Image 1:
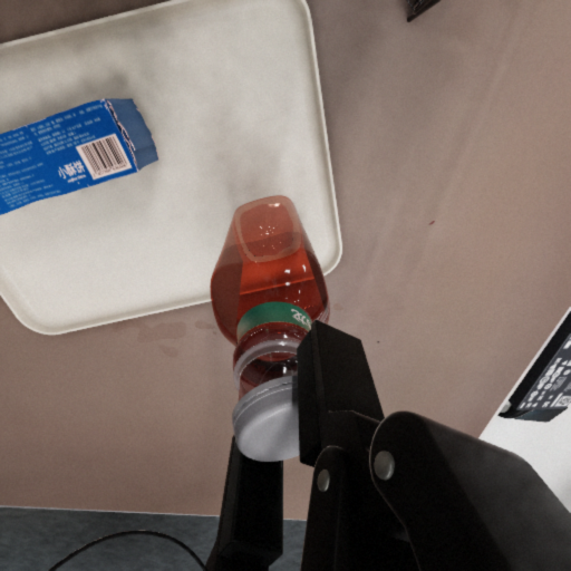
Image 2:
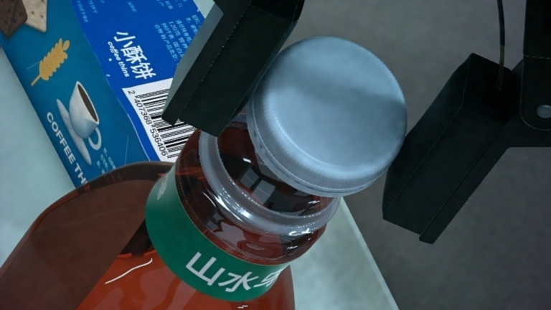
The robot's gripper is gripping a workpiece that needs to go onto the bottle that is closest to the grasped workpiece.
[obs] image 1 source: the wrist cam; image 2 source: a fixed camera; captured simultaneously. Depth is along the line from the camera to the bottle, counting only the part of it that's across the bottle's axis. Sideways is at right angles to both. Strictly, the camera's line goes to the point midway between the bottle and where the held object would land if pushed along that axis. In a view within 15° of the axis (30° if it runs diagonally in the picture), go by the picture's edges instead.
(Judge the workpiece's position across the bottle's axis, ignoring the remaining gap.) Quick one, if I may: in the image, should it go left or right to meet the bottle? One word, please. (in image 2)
left
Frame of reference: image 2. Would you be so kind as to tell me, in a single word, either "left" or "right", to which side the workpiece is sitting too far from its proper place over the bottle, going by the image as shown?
right
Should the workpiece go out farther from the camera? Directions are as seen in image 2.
No
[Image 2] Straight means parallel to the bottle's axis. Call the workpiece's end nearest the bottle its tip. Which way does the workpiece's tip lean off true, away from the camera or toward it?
Away
